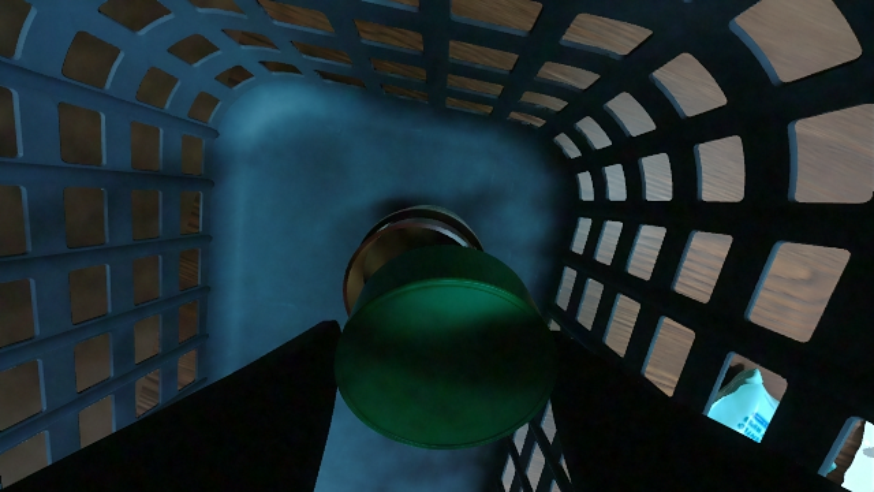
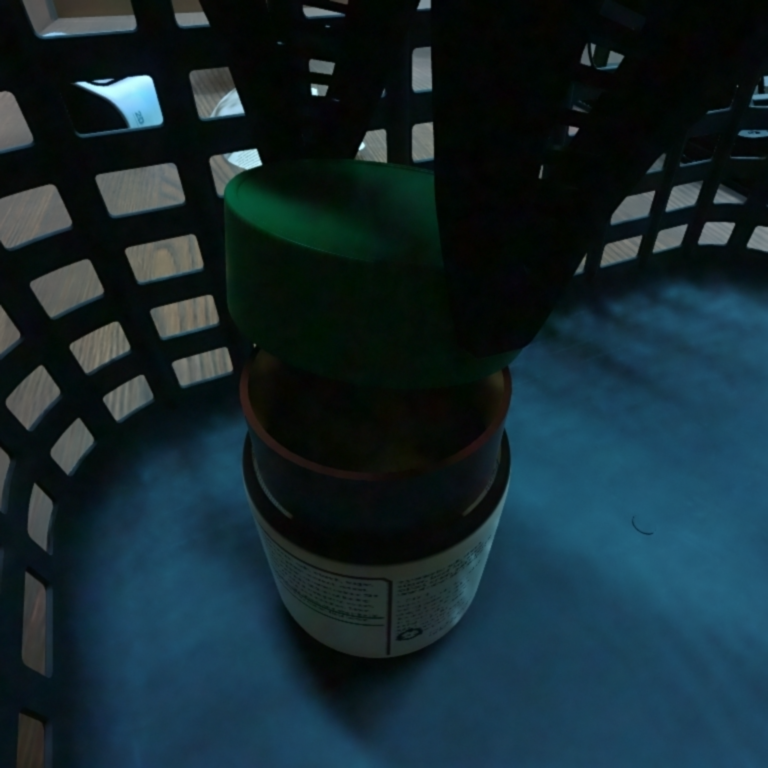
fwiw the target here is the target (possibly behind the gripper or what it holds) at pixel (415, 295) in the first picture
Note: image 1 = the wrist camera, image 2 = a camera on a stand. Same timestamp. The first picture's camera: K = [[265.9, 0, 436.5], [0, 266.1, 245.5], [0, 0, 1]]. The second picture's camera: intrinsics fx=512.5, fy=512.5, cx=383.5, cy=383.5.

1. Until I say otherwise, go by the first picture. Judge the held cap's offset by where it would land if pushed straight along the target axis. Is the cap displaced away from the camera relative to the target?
Yes
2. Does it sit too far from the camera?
Yes.
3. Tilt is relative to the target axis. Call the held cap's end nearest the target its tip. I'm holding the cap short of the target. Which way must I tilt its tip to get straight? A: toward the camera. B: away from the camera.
B
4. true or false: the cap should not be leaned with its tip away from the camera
false
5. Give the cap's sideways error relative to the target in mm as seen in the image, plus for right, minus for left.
+12.8 mm
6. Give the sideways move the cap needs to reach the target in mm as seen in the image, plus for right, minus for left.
-12.8 mm
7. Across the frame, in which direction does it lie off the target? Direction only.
right
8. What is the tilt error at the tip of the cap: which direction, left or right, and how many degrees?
Left, 3°
